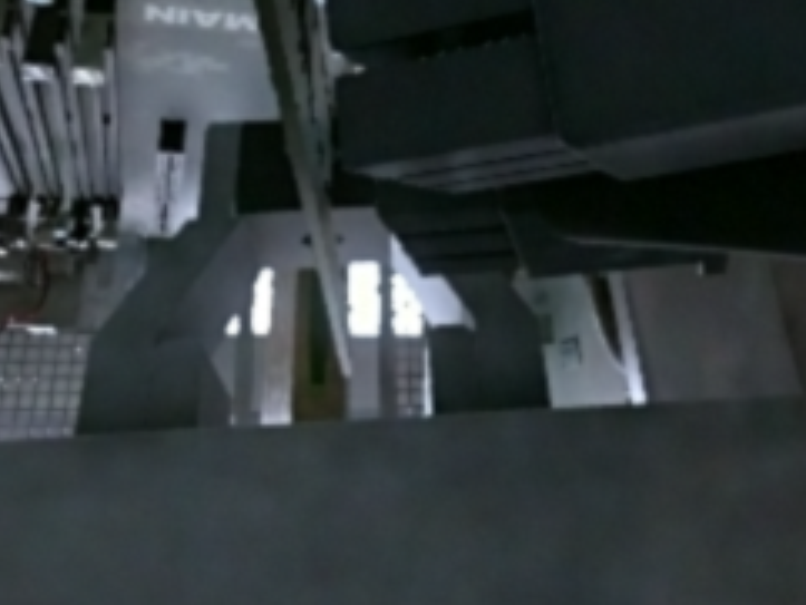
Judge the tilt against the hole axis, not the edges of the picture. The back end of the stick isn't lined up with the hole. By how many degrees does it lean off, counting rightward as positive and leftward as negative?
-16°
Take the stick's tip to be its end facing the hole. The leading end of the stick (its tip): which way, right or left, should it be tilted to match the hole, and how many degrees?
Left, 16°
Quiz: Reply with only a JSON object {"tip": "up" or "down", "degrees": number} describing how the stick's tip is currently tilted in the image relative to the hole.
{"tip": "down", "degrees": 7}
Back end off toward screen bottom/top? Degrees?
Toward screen top, 7°
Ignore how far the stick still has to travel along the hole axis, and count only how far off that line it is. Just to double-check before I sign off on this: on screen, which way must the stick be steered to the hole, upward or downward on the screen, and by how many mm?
Upward, 2.8 mm
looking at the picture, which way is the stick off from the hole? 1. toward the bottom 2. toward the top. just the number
1
